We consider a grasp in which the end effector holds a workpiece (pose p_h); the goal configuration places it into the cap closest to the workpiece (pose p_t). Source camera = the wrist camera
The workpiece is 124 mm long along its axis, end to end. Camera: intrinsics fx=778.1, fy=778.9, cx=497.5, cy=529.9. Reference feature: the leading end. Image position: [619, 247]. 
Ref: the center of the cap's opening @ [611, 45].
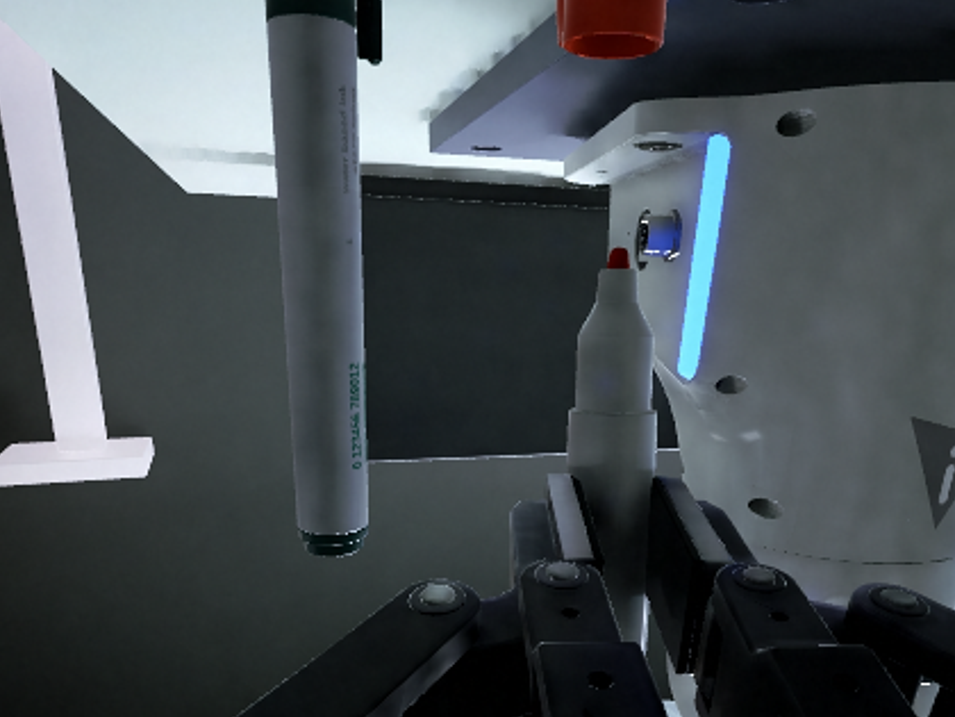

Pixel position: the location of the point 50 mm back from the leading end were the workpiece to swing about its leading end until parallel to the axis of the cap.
[604, 505]

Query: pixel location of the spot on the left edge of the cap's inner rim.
[567, 46]

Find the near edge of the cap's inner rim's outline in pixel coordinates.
[612, 32]

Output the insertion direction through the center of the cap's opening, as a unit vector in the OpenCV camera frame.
[0.01, -0.95, -0.31]

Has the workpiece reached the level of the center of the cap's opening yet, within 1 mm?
No

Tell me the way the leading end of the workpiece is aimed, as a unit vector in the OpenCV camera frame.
[0.01, -0.97, -0.24]

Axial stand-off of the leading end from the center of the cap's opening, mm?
31.6 mm

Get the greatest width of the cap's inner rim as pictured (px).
88 px

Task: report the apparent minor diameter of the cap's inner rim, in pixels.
24 px

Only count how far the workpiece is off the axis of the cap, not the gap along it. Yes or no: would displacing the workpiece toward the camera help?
Yes

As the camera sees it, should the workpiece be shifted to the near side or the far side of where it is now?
the near side

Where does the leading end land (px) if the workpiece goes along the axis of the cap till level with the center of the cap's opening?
[630, 52]

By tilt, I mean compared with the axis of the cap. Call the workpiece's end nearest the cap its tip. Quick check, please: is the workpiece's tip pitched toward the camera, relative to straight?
No

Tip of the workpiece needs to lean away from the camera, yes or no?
No

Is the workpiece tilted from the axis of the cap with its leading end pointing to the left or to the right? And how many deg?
Left, 1 deg
